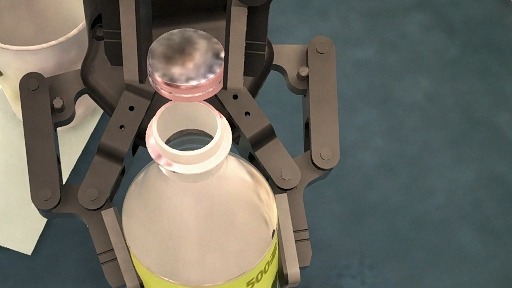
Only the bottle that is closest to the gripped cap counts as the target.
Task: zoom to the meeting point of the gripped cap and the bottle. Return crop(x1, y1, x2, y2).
crop(60, 0, 300, 240)
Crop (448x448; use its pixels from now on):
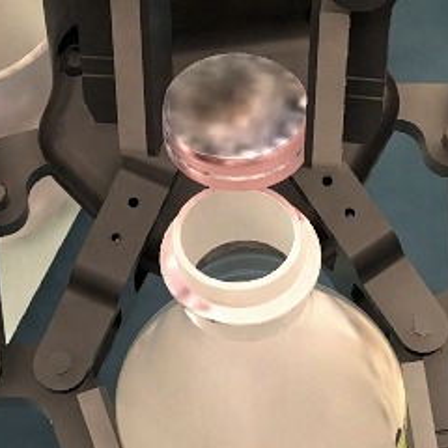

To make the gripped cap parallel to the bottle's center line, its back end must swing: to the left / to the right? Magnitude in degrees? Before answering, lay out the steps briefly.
Lower end at (238, 134)
10 mm back along its center line: (237, 99)
If it were straight, that would be at (237, 101)
The difference has a component of 0.8 px to the right
At about 5.4 px/mm, that's 0.8 / 5.4 = 0.1 mm
Its back end leans asin(0.1 / 10) = 1° that way, so its lower end points to the left
Answer: Left, 1°

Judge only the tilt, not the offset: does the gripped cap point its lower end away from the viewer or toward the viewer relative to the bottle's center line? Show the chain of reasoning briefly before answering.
Lower end at (238, 134)
10 mm back along its center line: (237, 99)
If it were straight, that would be at (237, 101)
The difference has a component of 2.9 px away from the viewer
At about 4.26 px/mm, that's 2.9 / 4.26 = 0.7 mm
Its back end leans asin(0.7 / 10) = 4° that way, so its lower end points toward the viewer
Answer: Toward

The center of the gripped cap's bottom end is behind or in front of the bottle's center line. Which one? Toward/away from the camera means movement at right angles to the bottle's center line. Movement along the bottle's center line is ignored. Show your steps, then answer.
Lower end at (238, 134), bottle at (237, 234)
Gap along the axis ≈ 10.6 mm
Pushed straight on, it lands at (240, 167)
Its miss has a component of 66.7 px away from the viewer
Scale that way ≈ 4.26 px/mm
Offset = 66.7 / 4.26 = 15.7 mm
Answer: Behind
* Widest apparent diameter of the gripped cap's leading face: 149 px
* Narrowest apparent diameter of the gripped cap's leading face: 112 px
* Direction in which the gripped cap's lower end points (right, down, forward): [-0.04, 0.60, 0.80]
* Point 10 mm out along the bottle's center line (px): (235, 203)
